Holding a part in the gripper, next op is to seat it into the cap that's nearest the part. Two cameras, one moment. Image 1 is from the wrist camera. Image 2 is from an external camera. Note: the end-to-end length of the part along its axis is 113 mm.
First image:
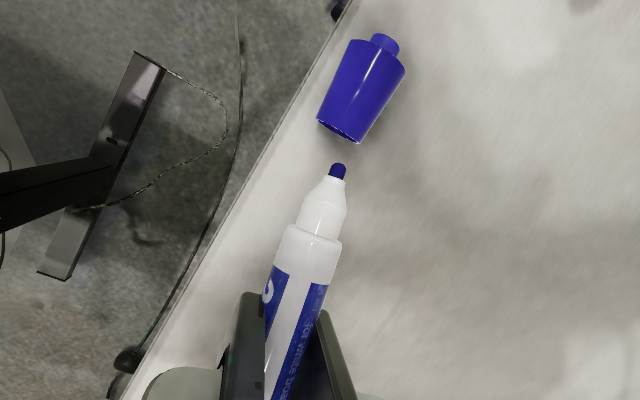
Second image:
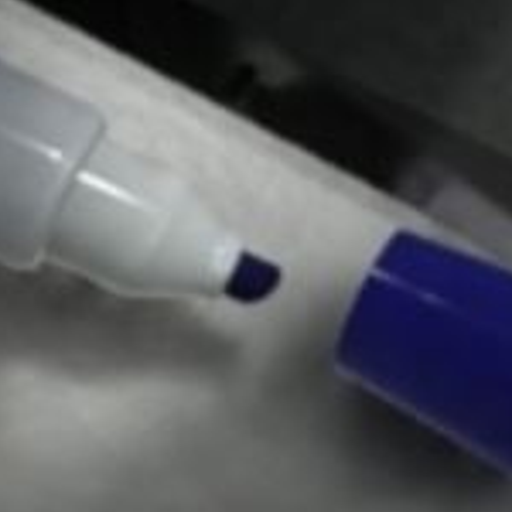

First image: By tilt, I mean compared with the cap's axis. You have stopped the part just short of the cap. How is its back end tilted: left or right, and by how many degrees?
Right, 9°

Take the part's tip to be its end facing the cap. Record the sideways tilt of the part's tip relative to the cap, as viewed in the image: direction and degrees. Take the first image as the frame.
Left, 9°

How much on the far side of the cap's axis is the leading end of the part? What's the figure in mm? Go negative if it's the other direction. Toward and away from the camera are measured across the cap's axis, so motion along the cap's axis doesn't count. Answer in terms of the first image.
-2.9

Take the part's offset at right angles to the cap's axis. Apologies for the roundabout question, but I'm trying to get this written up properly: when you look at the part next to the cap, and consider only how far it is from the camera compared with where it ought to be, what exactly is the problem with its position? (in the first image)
It's too close to the camera

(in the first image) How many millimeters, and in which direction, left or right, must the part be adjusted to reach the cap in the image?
5.5 mm, left

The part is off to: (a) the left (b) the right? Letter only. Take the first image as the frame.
b

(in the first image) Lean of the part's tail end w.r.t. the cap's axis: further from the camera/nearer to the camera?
nearer
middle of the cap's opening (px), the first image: (337, 131)
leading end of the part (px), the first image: (340, 163)
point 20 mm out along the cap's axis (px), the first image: (305, 189)
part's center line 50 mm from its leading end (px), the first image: (281, 328)
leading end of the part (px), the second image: (277, 286)
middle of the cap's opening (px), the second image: (368, 297)
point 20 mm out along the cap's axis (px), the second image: (194, 213)
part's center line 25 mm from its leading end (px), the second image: (43, 174)
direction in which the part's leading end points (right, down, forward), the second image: [0.89, 0.44, 0.10]
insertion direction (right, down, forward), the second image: [0.89, 0.41, -0.17]
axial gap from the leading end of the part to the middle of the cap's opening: 7.8 mm
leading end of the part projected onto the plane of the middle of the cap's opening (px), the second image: (347, 321)
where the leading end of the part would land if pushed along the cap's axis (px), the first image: (353, 140)

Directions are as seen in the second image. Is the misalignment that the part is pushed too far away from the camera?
No

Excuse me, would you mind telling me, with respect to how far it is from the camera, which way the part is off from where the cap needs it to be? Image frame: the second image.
Too near the camera
